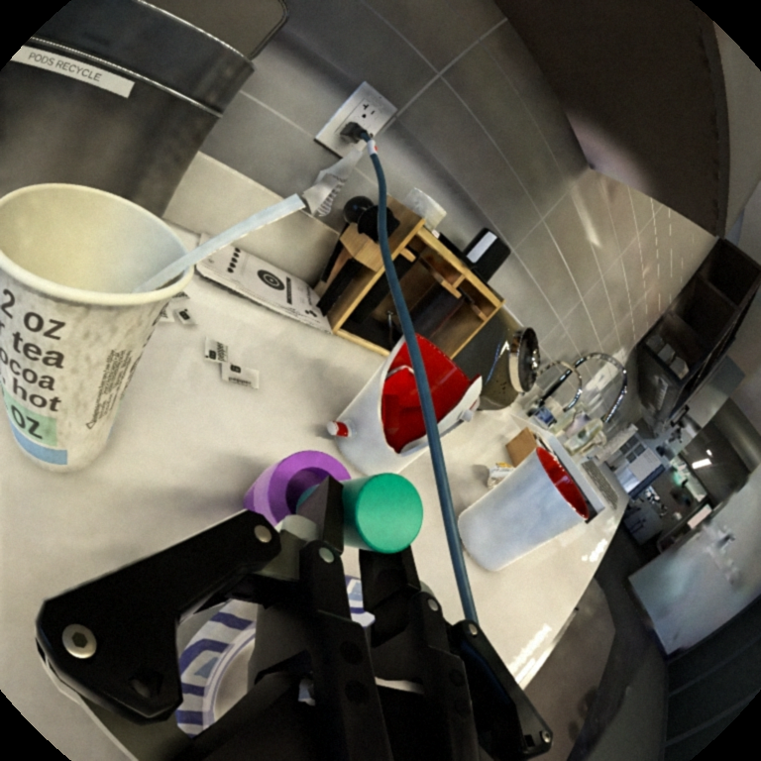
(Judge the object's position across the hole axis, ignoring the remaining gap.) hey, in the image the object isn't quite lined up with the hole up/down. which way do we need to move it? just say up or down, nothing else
up

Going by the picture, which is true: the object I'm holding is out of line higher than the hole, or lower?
lower

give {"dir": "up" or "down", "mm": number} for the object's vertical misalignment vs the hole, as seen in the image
{"dir": "down", "mm": 8.3}

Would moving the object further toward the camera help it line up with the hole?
Yes
